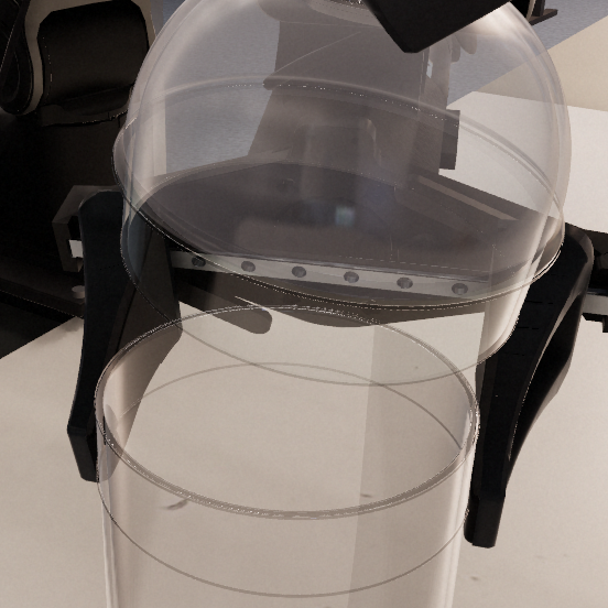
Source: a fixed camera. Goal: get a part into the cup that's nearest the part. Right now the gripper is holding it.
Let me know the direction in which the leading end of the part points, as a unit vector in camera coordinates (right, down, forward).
[-0.12, 0.83, 0.54]
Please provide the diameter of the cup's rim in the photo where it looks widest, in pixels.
368 px
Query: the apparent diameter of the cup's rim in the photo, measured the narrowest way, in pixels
202 px
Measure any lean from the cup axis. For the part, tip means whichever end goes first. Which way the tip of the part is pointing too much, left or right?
It points too much to the left.
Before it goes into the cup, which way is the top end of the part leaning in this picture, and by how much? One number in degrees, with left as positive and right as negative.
-8°
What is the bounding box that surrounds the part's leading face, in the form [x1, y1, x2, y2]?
[119, 160, 518, 386]
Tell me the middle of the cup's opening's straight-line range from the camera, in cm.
21.3 cm
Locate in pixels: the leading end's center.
(319, 253)
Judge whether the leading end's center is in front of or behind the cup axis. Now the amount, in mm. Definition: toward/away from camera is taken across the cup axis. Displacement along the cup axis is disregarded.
in front, 5.7 mm
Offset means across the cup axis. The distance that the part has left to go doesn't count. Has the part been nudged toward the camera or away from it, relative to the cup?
Toward it
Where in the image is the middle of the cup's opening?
(284, 391)
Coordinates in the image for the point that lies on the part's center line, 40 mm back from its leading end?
(359, 69)
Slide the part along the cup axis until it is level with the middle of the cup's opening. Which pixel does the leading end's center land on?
(311, 407)
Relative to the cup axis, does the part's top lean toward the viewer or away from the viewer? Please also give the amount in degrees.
toward, 8°
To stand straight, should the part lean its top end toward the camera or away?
away
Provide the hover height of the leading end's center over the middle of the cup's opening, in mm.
37.1 mm
